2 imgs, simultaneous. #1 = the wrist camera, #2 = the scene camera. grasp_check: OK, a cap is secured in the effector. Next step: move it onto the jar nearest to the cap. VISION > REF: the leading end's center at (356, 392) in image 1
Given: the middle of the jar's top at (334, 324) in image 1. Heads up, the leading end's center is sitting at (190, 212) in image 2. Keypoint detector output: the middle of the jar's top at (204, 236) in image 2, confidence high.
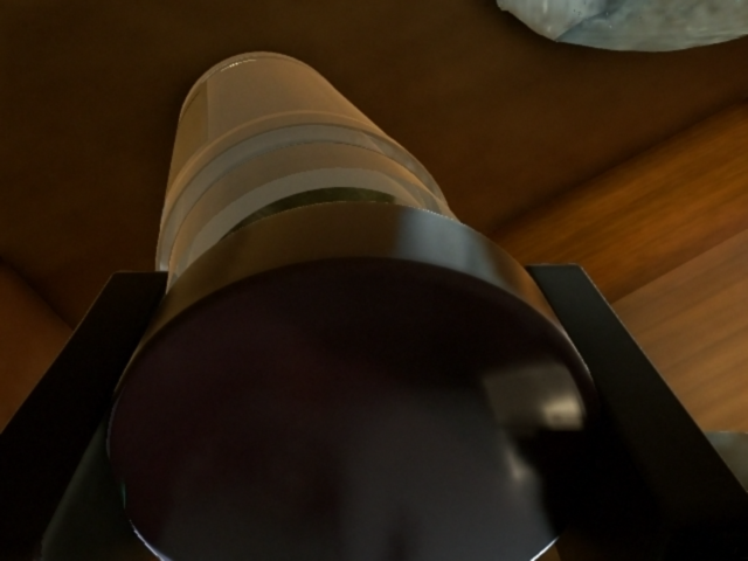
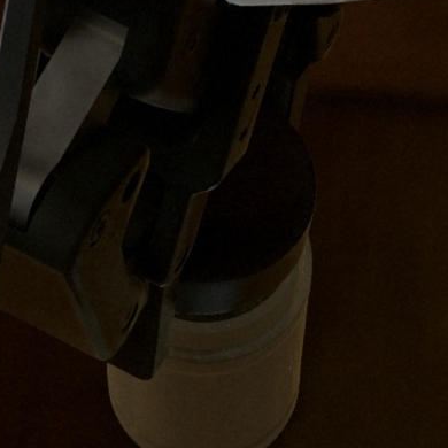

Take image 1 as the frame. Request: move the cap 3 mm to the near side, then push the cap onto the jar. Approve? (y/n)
No. Tilt the cap's tail end 12 degrees right and 4 degrees to the far side, pivoting on its leading end. Then make that move, and push it straight on.
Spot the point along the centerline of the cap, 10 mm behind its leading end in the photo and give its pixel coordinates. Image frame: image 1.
(358, 464)
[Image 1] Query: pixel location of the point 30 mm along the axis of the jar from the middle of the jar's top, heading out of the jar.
(419, 543)
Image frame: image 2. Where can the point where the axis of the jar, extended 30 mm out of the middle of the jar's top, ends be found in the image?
(202, 175)
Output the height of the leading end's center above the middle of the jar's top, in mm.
10 mm
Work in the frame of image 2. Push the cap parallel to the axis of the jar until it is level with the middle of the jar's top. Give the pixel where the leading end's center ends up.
(190, 231)
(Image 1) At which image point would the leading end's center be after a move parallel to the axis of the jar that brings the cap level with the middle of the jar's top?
(337, 341)
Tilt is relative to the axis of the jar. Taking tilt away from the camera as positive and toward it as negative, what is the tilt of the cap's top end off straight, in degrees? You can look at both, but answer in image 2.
+11°
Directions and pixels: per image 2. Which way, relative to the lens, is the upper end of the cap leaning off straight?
Away from the lens
